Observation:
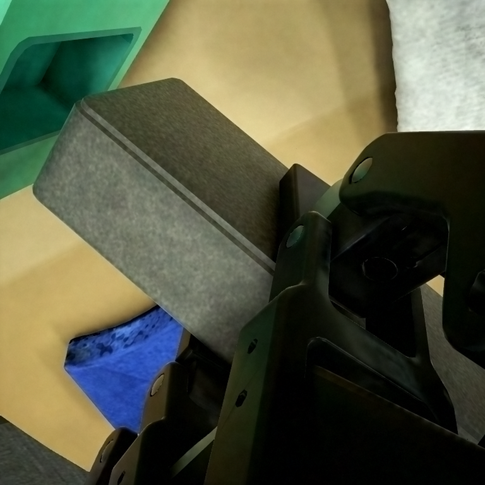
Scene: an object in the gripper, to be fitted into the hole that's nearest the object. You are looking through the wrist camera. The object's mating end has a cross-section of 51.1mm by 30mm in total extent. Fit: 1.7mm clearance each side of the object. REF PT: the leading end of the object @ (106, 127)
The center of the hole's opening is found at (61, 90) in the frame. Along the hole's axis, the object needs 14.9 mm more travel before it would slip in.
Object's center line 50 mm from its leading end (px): (253, 248)
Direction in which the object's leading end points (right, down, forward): [-0.77, -0.64, 0.03]
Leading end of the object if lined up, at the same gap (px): (106, 127)
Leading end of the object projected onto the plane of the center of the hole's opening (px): (62, 90)
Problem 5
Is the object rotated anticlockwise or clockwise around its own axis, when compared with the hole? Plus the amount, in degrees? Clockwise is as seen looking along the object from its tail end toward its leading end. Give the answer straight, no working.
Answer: Anticlockwise, 1°
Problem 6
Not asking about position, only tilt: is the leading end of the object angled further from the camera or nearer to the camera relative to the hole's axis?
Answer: Further
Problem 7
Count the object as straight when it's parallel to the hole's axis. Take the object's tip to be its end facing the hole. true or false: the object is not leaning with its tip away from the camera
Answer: false
